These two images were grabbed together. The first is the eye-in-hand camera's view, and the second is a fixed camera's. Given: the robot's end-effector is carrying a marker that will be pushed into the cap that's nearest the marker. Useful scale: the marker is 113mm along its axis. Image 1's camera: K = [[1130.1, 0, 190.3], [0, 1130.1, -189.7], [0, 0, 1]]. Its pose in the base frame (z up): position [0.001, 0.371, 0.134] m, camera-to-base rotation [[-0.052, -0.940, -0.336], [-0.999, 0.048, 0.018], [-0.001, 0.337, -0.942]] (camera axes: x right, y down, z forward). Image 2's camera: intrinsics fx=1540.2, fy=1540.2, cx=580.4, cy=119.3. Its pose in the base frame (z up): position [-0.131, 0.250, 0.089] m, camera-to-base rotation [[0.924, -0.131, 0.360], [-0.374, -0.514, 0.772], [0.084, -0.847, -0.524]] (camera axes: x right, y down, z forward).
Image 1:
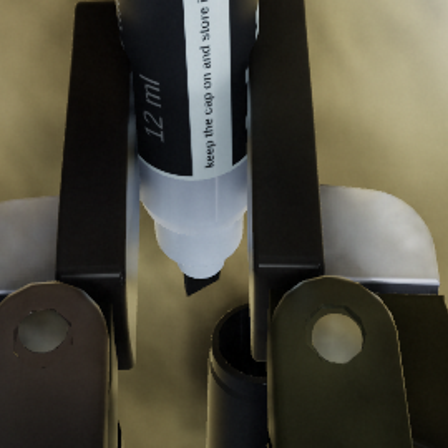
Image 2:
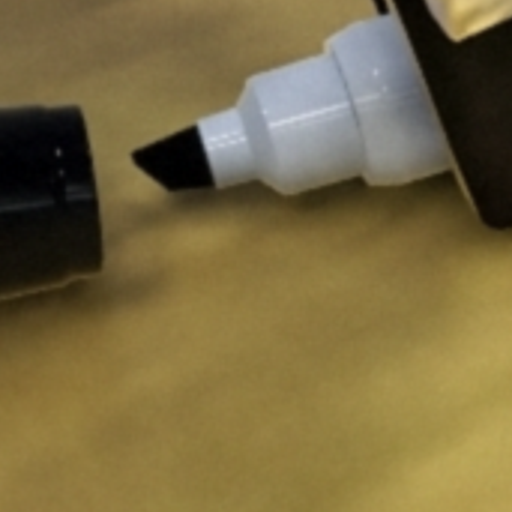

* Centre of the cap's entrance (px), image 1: (264, 339)
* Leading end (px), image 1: (196, 290)
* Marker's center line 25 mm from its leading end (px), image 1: (189, 169)
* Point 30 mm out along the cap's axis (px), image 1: (257, 161)
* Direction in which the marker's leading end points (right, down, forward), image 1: [0.04, 0.86, 0.51]
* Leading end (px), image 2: (134, 169)
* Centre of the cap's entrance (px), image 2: (91, 188)
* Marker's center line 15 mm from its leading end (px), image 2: (287, 123)
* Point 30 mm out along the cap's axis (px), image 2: (419, 141)
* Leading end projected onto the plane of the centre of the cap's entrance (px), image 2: (83, 176)
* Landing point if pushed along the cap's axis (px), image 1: (197, 316)
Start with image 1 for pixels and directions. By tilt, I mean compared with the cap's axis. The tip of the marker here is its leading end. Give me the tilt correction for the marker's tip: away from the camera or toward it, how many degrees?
Toward the camera, 11°
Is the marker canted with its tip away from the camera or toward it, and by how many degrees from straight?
Tip away from the camera, 11°
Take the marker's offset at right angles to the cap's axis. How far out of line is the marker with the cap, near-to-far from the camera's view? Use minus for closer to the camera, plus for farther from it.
+4.9 mm
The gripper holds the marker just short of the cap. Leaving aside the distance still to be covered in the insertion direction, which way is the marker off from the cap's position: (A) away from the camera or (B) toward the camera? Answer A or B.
A
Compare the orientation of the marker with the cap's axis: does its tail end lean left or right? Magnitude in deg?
1° right
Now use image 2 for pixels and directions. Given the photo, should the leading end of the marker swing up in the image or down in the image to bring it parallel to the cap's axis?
Up
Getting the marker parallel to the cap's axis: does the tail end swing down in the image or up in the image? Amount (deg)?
9° down
